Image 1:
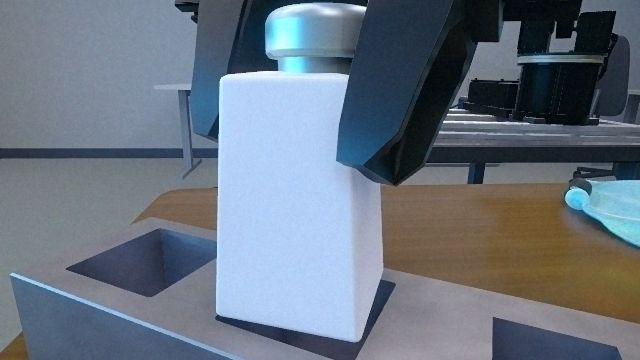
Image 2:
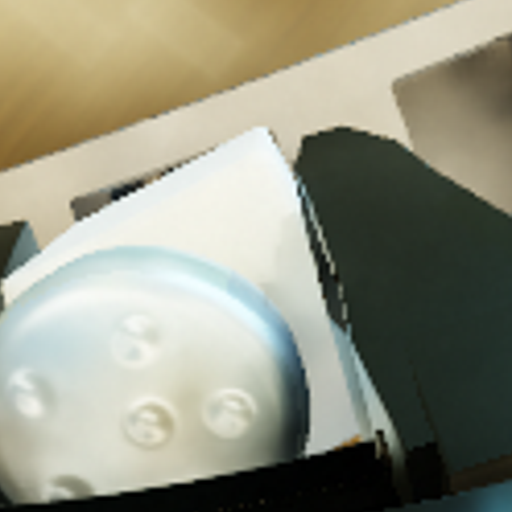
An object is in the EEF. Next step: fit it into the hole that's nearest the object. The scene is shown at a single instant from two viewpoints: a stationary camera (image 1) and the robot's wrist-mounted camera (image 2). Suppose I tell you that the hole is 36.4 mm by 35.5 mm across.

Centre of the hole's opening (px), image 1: (312, 299)
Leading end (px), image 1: (308, 291)
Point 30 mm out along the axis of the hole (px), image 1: (313, 190)
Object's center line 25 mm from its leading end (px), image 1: (309, 201)
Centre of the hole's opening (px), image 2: (204, 266)
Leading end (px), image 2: (217, 271)
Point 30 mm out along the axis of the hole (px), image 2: (189, 301)
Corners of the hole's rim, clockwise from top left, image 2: (63, 201), (271, 126), (348, 326), (140, 398)
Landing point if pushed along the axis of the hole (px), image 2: (217, 270)
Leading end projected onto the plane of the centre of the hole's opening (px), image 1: (308, 295)
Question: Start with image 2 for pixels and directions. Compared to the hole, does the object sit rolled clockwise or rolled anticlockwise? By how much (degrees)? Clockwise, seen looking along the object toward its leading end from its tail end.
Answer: 8° anticlockwise
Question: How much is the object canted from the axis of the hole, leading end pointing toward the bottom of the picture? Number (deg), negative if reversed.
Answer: -1
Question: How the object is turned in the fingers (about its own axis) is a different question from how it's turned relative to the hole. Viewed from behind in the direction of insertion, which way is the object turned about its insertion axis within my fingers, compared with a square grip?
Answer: Anticlockwise
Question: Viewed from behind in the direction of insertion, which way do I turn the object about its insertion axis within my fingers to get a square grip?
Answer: Clockwise
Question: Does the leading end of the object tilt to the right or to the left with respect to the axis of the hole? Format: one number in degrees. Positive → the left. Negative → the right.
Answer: 1
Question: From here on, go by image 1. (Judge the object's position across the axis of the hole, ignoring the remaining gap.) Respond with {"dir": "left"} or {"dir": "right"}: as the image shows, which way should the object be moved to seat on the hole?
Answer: {"dir": "right"}
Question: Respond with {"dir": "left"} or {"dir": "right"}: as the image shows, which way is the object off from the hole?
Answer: {"dir": "left"}
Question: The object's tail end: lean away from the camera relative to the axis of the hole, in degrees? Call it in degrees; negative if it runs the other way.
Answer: 1
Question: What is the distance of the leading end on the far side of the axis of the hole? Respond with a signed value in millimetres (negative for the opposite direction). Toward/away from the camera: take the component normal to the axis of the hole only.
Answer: 2
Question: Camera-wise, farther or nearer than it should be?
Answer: Farther
